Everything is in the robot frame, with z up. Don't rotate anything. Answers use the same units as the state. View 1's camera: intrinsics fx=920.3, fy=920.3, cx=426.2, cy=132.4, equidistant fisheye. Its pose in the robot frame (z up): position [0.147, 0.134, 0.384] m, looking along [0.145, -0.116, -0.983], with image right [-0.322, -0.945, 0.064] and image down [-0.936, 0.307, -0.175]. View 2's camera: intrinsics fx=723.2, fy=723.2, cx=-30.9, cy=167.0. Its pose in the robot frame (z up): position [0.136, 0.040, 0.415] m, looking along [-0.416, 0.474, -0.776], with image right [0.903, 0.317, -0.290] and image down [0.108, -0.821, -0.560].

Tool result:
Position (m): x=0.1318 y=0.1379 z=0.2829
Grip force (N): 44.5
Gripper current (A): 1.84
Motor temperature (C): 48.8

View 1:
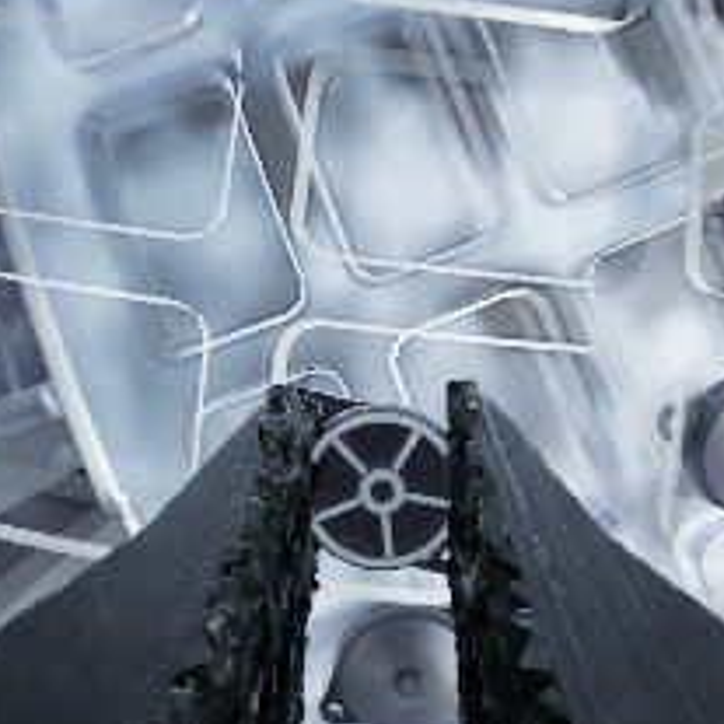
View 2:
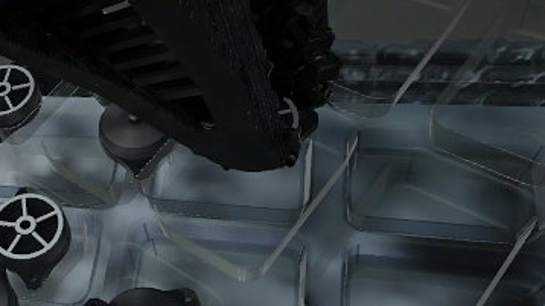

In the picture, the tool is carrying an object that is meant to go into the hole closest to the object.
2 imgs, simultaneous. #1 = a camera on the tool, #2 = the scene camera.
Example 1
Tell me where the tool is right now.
x=0.1318 y=0.1379 z=0.2829
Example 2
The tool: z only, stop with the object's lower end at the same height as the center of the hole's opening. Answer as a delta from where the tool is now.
x=0.0000 y=0.0000 z=-0.0012
